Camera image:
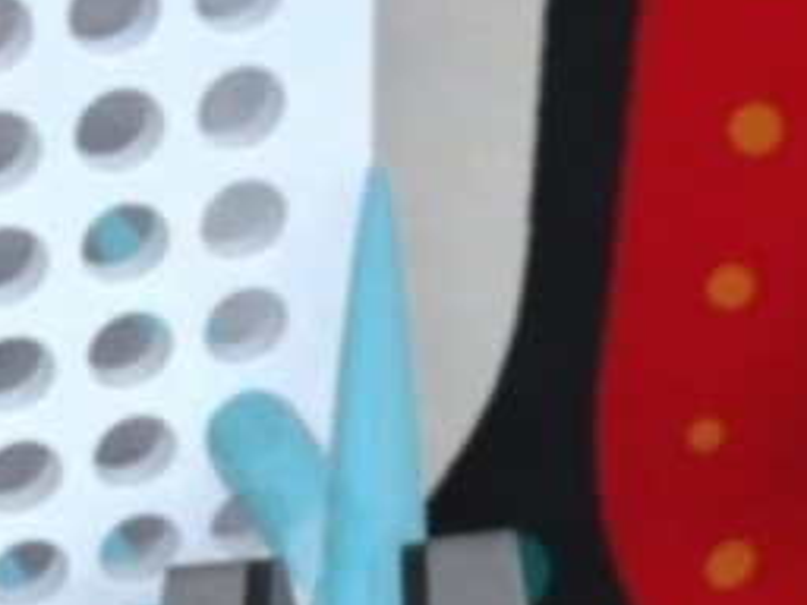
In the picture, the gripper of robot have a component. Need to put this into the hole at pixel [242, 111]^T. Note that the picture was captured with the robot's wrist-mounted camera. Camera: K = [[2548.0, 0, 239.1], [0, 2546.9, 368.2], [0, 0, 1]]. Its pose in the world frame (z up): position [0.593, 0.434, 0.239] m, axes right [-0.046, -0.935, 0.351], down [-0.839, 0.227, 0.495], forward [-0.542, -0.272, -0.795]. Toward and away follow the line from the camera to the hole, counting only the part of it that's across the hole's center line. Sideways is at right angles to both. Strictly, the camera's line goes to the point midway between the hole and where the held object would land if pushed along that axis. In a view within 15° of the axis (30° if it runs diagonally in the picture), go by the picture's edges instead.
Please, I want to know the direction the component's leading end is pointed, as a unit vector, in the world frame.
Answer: [0.08, -0.40, -0.91]
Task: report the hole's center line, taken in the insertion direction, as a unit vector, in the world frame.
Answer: [0.00, 0.00, -1.00]
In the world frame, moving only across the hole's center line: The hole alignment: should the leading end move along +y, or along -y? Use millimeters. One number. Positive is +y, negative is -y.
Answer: 8.0
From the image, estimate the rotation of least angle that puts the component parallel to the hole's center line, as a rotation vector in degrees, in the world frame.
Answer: [23, 5, 0]
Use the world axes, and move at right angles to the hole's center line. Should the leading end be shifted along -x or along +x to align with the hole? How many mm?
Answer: 2.9 mm +x
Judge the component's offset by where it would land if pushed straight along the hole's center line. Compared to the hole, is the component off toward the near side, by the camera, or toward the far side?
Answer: Toward the far side, 6.9 mm.
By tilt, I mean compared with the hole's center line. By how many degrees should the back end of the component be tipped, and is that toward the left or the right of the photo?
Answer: 21.9°, toward the right.
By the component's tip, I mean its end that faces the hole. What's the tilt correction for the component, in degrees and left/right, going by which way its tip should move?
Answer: 21.9° left
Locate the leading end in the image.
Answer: (376, 170)
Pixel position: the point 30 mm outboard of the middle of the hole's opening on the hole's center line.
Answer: (386, 280)
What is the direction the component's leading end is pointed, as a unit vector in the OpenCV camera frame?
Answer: [0.05, -0.61, 0.79]
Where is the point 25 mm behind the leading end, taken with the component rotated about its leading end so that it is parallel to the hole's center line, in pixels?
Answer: (510, 317)
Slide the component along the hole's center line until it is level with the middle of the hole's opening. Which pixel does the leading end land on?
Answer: (333, 122)
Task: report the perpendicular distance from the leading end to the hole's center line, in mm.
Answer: 8.5
